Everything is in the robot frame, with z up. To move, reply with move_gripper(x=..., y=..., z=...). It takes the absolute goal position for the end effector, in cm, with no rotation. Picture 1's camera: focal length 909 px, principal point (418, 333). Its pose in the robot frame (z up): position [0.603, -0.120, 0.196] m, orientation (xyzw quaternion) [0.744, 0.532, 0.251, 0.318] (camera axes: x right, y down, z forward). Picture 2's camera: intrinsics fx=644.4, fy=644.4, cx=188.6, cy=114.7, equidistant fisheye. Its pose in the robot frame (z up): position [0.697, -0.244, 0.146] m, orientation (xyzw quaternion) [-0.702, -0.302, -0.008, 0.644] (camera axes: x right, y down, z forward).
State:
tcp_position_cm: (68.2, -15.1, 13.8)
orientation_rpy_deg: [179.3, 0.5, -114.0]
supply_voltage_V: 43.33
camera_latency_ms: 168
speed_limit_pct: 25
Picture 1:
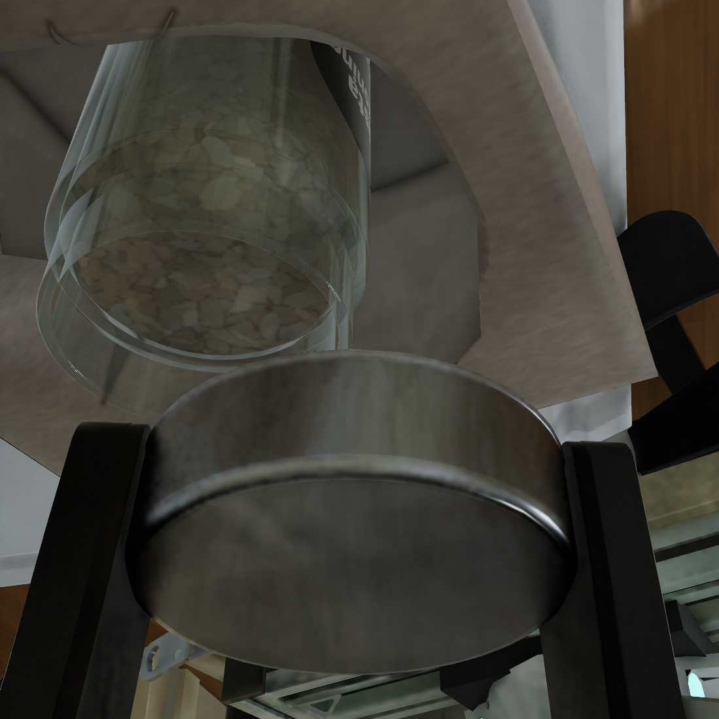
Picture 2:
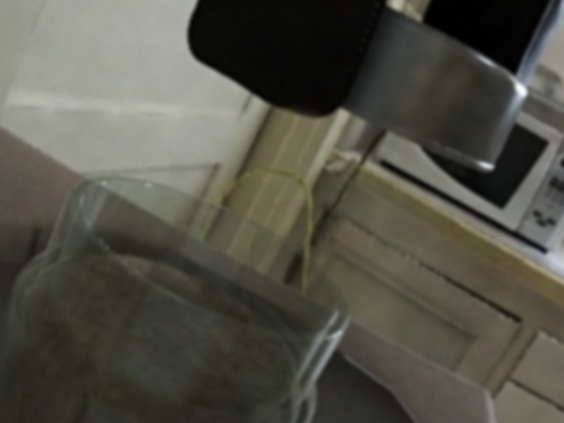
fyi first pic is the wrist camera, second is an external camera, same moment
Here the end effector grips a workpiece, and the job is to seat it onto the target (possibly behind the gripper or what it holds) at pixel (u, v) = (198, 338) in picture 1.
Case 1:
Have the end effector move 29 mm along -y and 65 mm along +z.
move_gripper(x=68.2, y=-18.0, z=20.3)
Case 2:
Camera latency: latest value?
168 ms
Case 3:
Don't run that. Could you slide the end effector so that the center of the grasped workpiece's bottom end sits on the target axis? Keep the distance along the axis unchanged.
move_gripper(x=67.7, y=-17.1, z=13.8)
